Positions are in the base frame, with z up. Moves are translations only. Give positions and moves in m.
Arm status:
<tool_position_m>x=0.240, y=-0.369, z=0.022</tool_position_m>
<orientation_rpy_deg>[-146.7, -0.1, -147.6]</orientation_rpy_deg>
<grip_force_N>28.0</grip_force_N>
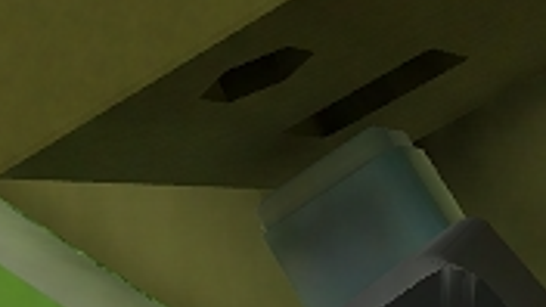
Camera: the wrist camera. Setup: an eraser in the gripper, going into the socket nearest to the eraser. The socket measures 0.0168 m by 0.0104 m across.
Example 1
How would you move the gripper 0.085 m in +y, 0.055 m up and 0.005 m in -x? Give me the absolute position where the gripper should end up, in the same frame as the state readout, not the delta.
x=0.235, y=-0.284, z=0.077
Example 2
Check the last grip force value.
28.0 N
